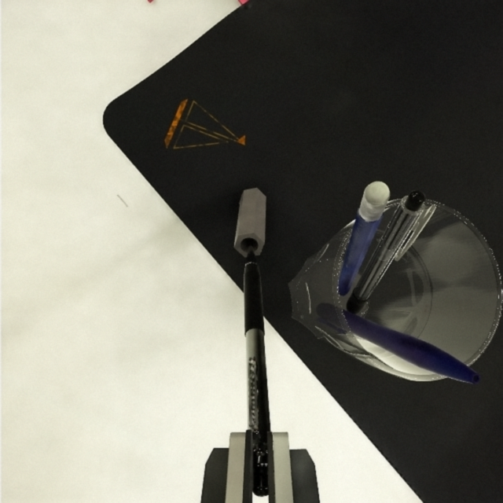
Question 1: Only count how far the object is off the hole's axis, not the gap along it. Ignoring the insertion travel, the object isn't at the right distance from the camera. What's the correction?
Move it farther from the camera.
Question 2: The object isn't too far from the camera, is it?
No, it isn't.
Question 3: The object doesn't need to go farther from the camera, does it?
Yes, it does.
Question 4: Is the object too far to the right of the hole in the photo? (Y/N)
Y
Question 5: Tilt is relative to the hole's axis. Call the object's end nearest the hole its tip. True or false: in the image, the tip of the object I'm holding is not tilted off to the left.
False
